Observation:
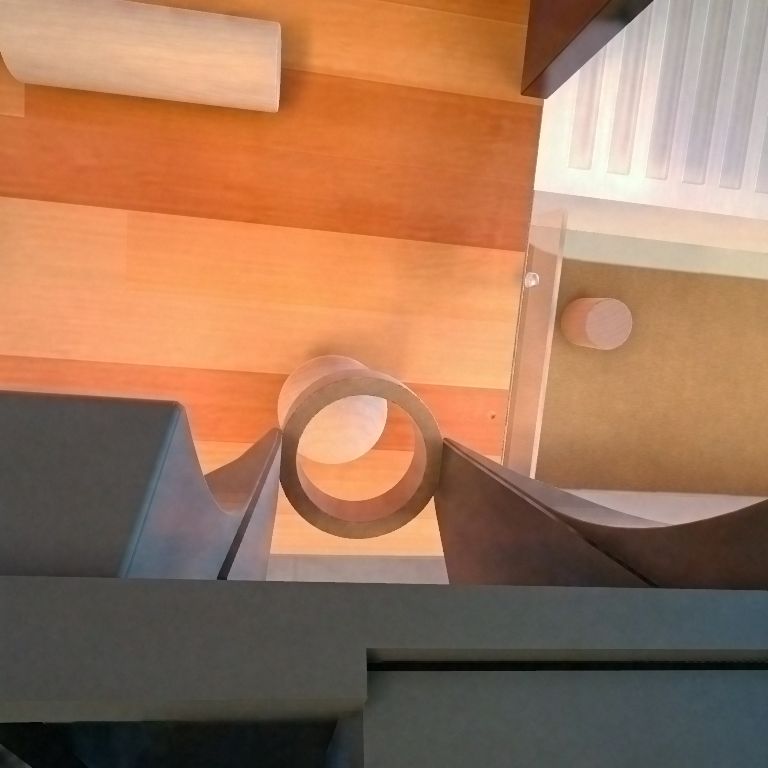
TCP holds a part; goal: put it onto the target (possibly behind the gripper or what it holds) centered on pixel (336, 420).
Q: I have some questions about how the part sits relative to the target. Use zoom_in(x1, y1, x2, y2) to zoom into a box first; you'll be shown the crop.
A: zoom_in(220, 320, 480, 580)
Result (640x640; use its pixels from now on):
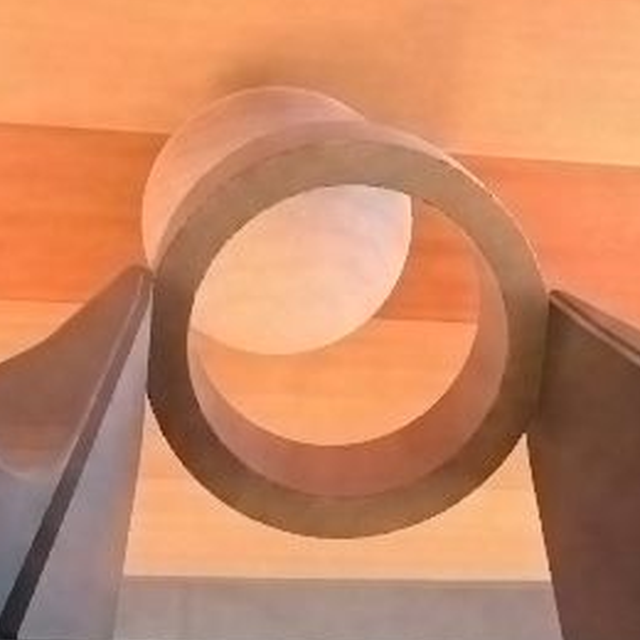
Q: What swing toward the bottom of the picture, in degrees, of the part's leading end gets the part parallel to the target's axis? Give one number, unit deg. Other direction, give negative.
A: 0
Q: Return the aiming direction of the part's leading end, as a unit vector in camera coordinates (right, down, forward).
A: [-0.13, -0.15, 0.98]
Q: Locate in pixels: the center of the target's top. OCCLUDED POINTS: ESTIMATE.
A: (285,247)
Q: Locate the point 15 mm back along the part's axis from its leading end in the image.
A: (349,342)
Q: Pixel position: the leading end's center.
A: (336,305)
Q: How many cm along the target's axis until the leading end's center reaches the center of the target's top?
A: Unclear from nearly end-on: roughly 2.5 to 4.6 cm. A look from the side would settle it.
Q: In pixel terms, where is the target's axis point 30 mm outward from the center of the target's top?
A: (301,299)
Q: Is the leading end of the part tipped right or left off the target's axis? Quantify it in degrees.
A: Right, 1°
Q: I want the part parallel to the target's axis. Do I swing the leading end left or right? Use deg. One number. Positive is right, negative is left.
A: -1
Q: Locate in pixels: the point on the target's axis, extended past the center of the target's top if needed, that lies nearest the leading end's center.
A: (310,329)
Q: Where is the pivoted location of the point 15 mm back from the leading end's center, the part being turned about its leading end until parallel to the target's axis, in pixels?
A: (351,342)
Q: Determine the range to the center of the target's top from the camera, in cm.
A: 20.3 cm
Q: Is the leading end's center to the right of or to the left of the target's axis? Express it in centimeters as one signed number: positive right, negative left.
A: 0.3
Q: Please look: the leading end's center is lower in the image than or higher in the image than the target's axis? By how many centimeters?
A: Higher, 0.3 cm
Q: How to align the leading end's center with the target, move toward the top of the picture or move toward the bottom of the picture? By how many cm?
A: Down, 0.3 cm
